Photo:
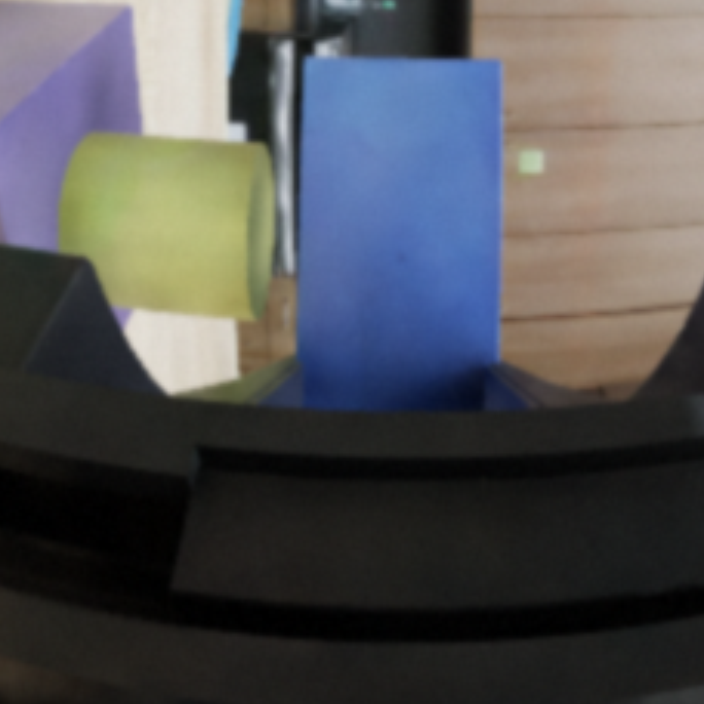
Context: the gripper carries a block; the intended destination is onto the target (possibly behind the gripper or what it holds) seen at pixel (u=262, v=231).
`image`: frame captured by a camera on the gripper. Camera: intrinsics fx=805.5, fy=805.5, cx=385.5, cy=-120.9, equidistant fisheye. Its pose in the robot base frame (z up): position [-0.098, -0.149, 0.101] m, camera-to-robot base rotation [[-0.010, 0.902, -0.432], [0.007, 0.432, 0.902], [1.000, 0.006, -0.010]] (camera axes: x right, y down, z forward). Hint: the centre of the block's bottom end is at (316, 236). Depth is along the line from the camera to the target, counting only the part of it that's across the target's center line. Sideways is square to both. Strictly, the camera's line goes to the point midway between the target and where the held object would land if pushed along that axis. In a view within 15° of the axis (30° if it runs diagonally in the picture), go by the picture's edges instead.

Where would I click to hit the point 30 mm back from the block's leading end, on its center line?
(451, 239)
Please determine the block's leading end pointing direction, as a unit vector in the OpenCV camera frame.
[-1.00, -0.01, 0.02]
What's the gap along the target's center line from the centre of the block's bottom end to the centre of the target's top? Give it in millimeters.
10.1 mm
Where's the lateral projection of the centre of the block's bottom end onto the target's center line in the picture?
(310, 233)
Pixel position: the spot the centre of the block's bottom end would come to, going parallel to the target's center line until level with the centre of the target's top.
(271, 234)
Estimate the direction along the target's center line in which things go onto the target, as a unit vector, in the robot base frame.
[0.00, 0.00, -1.00]
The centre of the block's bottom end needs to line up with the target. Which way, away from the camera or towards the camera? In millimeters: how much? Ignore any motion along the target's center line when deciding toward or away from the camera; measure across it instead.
Can't tell exactly from this view: somewhere between 22.0 mm towards and 5.0 mm towards. I'd look again from closer, or from another side.
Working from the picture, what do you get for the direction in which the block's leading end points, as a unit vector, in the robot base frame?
[-0.01, 0.00, -1.00]
